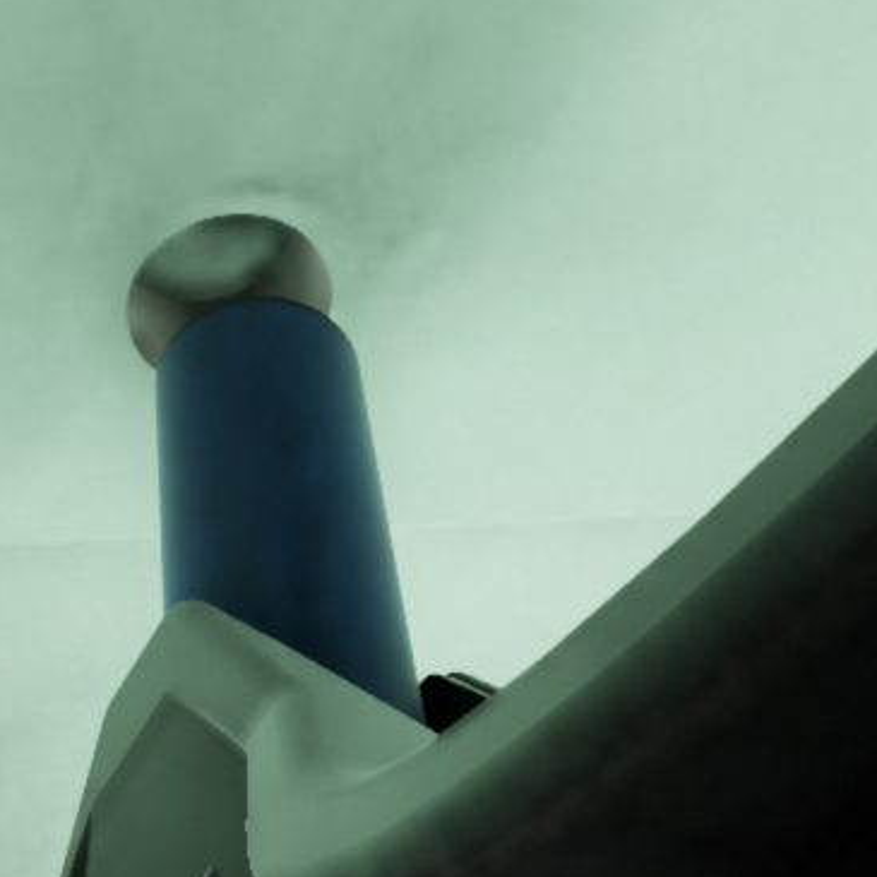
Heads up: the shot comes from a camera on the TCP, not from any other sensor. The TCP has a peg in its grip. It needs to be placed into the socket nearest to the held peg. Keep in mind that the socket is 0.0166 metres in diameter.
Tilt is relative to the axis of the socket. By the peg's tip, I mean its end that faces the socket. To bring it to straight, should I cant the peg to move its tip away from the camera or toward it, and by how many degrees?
Tip toward the camera, 4°
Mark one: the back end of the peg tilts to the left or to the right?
left
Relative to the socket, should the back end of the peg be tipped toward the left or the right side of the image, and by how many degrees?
Toward the right side, 7 degrees
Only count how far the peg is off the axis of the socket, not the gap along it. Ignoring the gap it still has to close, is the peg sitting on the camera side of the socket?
No
